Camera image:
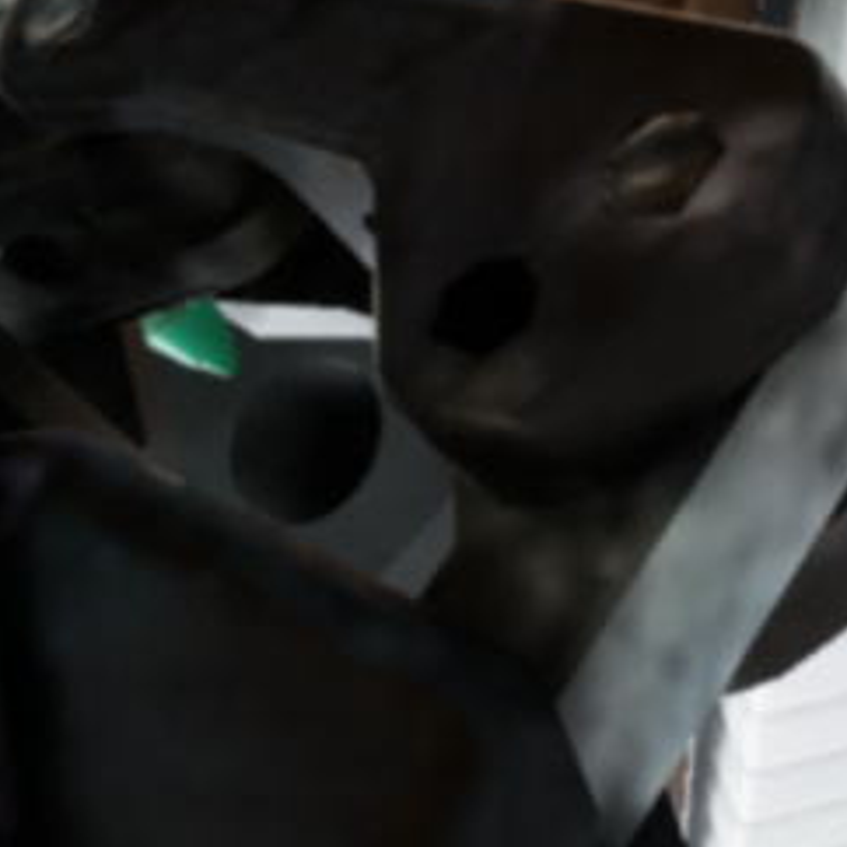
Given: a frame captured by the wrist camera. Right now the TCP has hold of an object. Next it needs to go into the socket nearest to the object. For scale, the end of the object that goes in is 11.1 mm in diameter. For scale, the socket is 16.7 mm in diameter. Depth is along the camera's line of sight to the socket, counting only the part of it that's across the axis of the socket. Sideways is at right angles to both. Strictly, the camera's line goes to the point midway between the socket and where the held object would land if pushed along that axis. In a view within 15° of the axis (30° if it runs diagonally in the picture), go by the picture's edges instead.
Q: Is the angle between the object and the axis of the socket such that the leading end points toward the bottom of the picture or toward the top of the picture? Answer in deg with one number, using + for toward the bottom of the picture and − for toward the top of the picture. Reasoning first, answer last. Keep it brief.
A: Leading end at [232, 368]
10 mm back along its center line: [171, 309]
If it were straight, that would be at [172, 328]
The difference has a component of 16.6 px toward the top of the picture
At about 10.77 px/mm, that's 16.6 / 10.77 = 1.5 mm
Its rear end leans asin(1.5 / 10) = 9° that way, so its leading end points toward the bottom of the picture
=> 9

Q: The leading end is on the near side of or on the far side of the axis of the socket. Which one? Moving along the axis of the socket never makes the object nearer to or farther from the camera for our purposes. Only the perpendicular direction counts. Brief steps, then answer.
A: Leading end at [232, 368], socket at [304, 440]
Gap along the axis ≈ 3.2 mm
Pushed straight in, it lands at [250, 380]
Its miss has a component of 77.6 px to the far side
Scale that way ≈ 8.13 px/mm
Offset = 77.6 / 8.13 = 9.5 mm
=> far side

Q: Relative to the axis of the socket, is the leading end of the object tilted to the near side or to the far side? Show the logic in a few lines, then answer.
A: Leading end at [232, 368]
10 mm back along its center line: [171, 309]
If it were straight, that would be at [172, 328]
The difference has a component of 13.0 px to the far side
At about 7.88 px/mm, that's 13.0 / 7.88 = 1.6 mm
Its rear end leans asin(1.6 / 10) = 9° that way, so its leading end points to the near side
=> near side
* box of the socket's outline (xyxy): [229, 357, 382, 525]
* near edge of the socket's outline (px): [364, 479]
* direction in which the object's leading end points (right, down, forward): [0.58, 0.59, 0.55]
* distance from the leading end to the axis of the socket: 9.7 mm
